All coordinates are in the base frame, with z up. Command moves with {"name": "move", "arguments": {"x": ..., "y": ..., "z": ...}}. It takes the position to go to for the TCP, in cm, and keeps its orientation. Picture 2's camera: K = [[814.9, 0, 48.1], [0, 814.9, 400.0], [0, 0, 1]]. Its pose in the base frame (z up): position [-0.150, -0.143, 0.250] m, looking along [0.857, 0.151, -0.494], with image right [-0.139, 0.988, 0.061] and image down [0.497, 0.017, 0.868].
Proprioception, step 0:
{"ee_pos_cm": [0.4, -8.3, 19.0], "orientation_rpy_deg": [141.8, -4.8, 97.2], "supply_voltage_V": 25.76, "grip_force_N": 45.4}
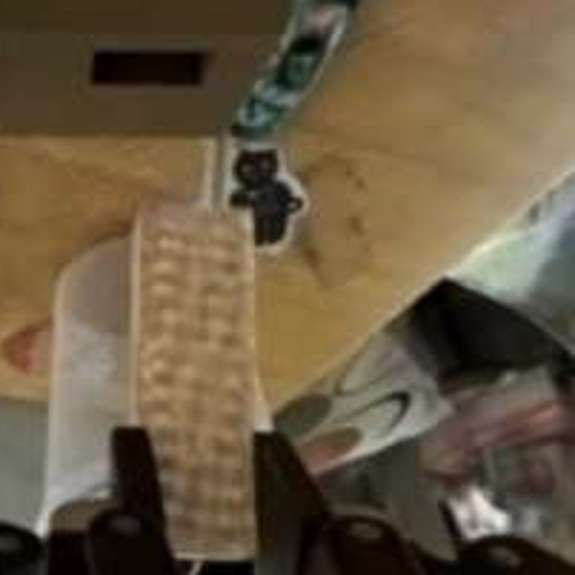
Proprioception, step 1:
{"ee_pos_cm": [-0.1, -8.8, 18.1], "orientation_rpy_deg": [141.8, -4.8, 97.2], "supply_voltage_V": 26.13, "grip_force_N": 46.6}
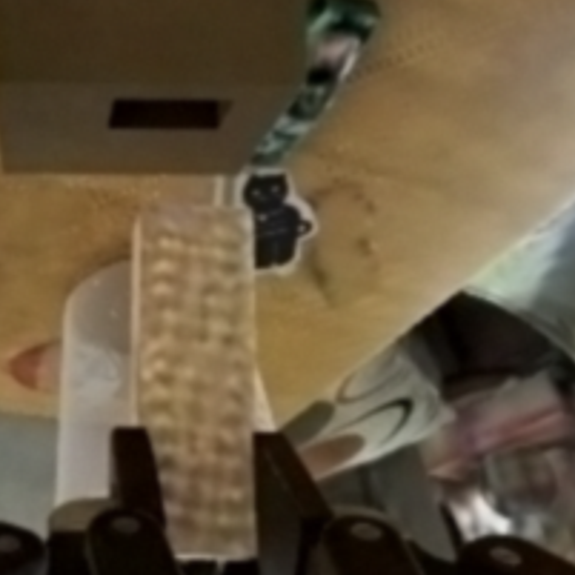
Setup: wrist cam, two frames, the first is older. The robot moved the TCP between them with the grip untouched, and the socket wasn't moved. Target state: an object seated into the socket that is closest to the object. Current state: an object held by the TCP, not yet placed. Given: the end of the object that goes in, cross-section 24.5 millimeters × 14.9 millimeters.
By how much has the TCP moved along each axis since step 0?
[-0.5, -0.5, -0.9]
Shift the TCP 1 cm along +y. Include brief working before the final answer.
Now at [-0.1, -8.8, 18.1]
Move by [0.0, 1.0, 0.0]
x: -0.1 + 0.0 = -0.1
y: -8.8 + 1.0 = -7.8
z: 18.1 + 0.0 = 18.1
Final answer: {"name": "move", "arguments": {"x": -0.1, "y": -7.8, "z": 18.1}}
